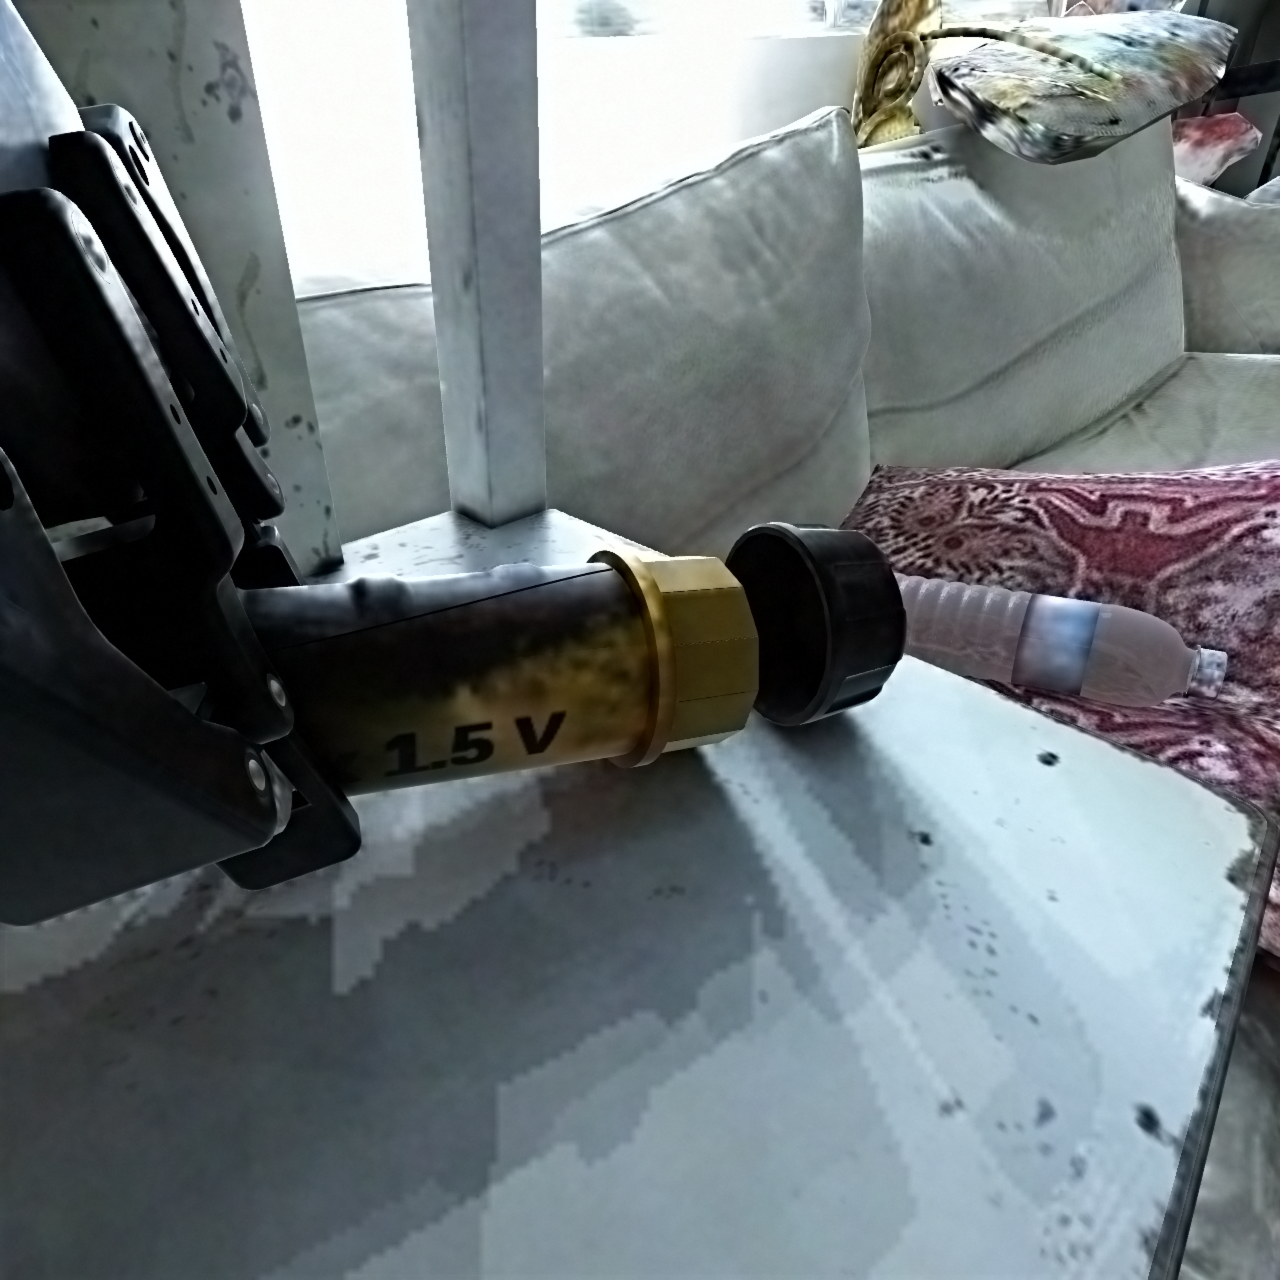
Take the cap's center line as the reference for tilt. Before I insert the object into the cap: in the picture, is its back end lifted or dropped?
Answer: Lifted
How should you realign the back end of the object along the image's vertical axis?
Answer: Tilt it down
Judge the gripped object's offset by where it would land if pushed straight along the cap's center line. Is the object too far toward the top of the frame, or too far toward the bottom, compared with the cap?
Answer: Too far toward the bottom
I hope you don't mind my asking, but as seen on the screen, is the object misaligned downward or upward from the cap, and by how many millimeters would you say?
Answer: Downward, 3.1 mm
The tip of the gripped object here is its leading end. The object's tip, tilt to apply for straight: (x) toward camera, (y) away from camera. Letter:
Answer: x
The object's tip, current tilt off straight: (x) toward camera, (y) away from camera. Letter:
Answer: y
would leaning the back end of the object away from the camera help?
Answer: yes
